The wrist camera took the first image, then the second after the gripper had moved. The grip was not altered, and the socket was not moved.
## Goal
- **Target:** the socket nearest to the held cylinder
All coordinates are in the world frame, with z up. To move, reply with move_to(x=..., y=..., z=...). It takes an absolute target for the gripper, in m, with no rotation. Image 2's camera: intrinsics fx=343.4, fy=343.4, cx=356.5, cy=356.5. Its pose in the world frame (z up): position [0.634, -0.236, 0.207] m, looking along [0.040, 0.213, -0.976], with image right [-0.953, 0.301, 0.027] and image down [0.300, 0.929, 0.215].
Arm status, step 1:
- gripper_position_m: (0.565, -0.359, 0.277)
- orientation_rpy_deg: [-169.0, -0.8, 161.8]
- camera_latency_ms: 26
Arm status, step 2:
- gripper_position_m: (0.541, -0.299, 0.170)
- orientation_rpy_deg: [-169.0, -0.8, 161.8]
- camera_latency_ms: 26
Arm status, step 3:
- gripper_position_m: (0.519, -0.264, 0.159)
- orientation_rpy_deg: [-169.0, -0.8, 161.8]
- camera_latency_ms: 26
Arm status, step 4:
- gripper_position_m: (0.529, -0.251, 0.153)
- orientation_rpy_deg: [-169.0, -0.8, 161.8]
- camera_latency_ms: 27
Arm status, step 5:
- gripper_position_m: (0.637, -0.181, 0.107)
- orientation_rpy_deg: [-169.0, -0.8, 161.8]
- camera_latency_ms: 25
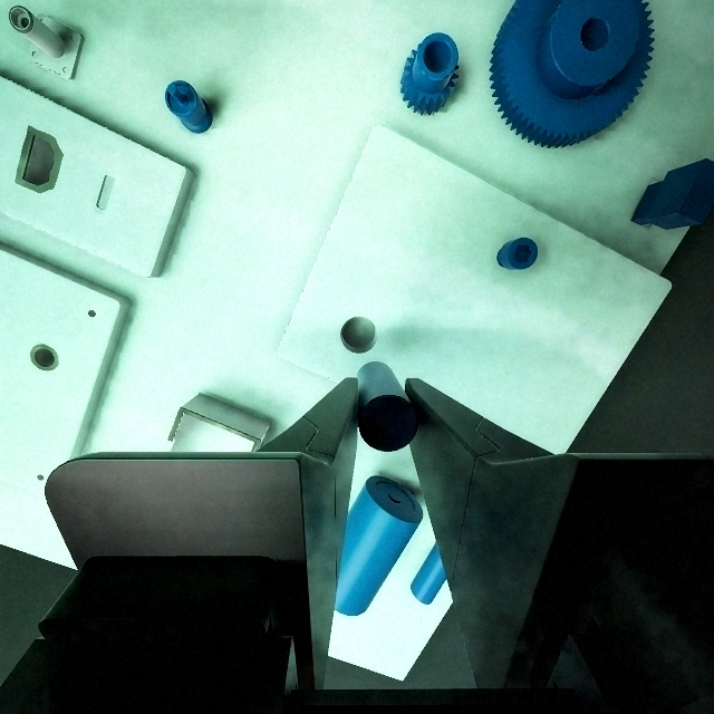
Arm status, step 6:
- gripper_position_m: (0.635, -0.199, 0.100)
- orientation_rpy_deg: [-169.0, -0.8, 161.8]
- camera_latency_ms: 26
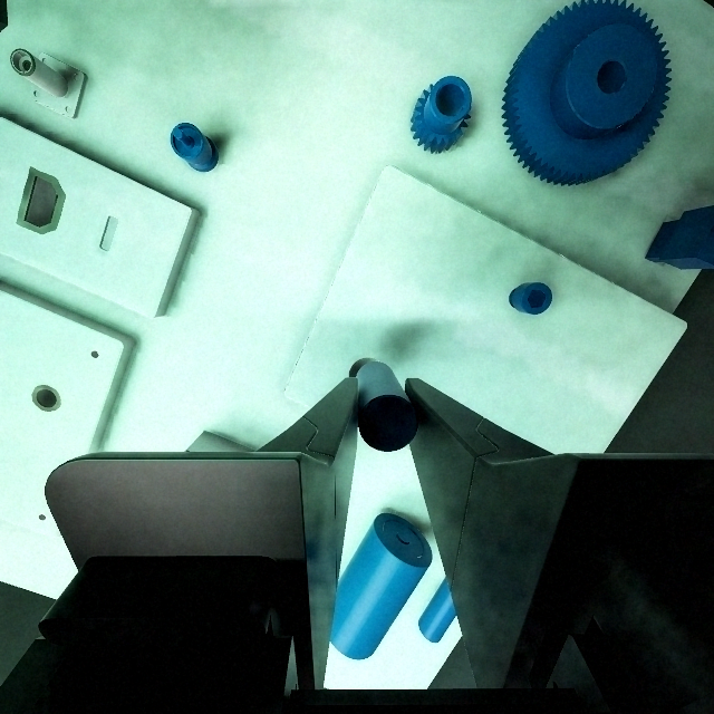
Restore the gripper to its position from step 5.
move_to(x=0.637, y=-0.181, z=0.107)

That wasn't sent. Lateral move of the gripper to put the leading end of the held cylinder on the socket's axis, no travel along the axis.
move_to(x=0.638, y=-0.197, z=0.100)

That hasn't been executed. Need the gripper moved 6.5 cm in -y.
move_to(x=0.635, y=-0.264, z=0.100)
